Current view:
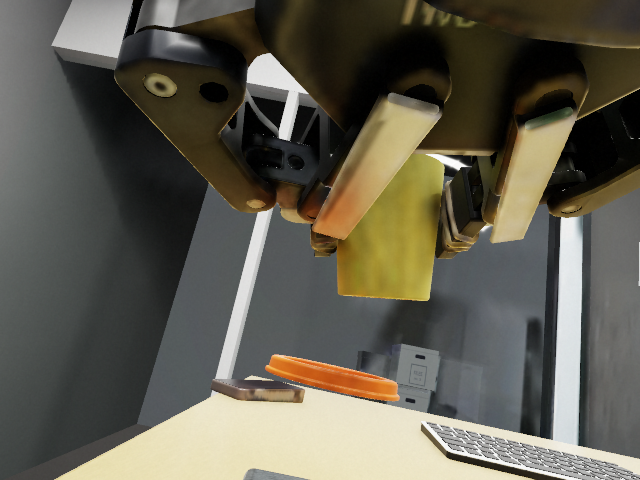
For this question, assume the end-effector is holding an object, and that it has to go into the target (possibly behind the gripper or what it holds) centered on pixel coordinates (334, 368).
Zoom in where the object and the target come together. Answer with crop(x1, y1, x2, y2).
crop(210, 150, 540, 480)
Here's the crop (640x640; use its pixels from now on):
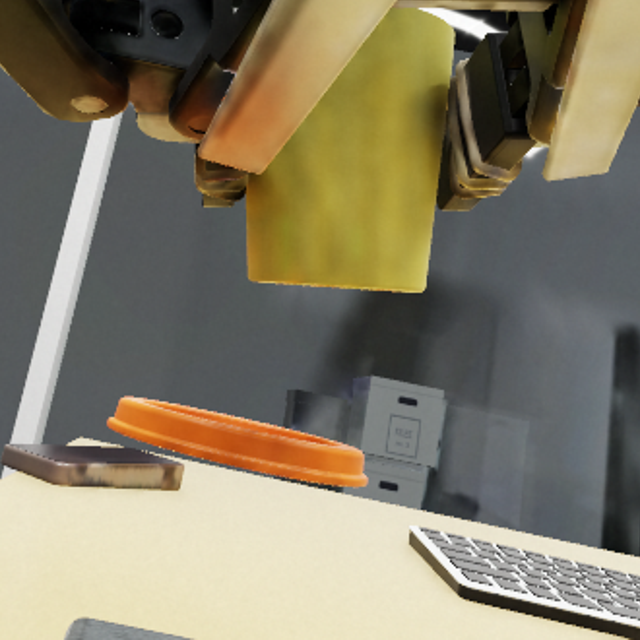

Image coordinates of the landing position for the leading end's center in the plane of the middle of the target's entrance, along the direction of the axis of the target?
(309,438)

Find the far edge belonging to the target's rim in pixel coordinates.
(245,420)

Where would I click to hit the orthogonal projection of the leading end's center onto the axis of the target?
(268,274)

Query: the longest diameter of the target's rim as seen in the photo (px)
197

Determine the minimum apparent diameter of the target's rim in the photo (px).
9

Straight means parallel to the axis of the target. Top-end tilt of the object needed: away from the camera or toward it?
The top end needs tilting 7° away from the camera.

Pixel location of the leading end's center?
(334,287)

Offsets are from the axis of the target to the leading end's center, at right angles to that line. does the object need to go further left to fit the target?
yes

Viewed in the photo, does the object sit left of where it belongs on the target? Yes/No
No

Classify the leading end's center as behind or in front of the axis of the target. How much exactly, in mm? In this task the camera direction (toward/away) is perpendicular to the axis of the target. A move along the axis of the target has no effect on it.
Unclear from this view: somewhere between 23.0 mm in front and 4.0 mm behind. I'd look again from closer, or from another side.

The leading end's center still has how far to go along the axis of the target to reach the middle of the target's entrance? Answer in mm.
30.5 mm

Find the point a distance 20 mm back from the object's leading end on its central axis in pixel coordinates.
(339,191)

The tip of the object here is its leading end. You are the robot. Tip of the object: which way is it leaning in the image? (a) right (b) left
a

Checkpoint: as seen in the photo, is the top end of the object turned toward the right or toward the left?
left

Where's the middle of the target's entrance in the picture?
(241,423)
